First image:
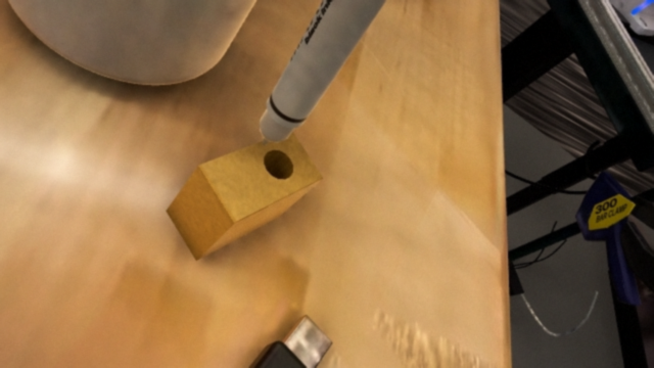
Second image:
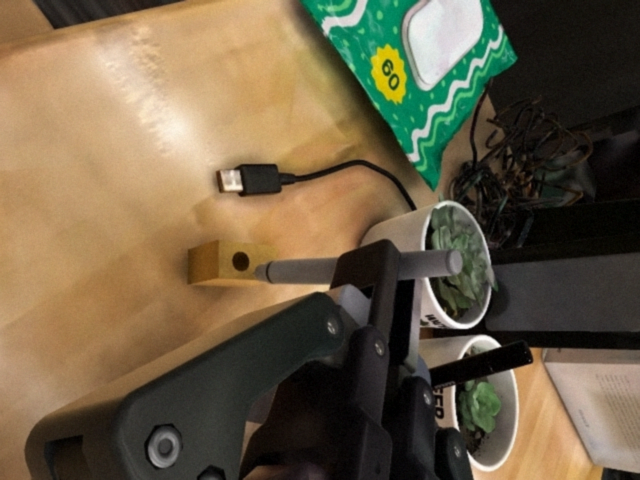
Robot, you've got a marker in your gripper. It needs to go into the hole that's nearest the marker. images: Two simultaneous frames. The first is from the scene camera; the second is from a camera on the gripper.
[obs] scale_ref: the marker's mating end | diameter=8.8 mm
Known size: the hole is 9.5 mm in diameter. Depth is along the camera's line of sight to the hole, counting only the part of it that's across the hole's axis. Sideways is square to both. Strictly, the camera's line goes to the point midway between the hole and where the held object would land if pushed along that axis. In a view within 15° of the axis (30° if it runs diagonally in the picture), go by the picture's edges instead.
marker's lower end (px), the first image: (263, 143)
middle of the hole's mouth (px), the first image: (278, 164)
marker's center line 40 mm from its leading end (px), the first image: (333, 38)
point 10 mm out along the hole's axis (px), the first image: (295, 146)
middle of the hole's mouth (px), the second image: (240, 261)
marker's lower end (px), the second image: (252, 273)
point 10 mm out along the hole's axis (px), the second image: (253, 258)
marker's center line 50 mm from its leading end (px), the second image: (329, 269)
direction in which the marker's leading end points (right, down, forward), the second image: [-0.69, 0.08, 0.71]
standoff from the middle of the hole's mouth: 4.1 mm
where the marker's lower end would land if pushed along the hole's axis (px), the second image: (247, 274)
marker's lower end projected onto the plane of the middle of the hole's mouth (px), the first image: (257, 151)
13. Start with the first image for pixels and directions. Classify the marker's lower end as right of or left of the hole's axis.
left
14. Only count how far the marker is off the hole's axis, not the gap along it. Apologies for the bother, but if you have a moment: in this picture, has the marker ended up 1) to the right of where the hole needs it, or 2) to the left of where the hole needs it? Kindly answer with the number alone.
2
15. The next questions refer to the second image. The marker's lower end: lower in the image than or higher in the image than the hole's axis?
lower
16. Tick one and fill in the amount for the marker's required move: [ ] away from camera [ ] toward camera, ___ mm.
Toward camera, 2.2 mm
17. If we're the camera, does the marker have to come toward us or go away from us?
toward us
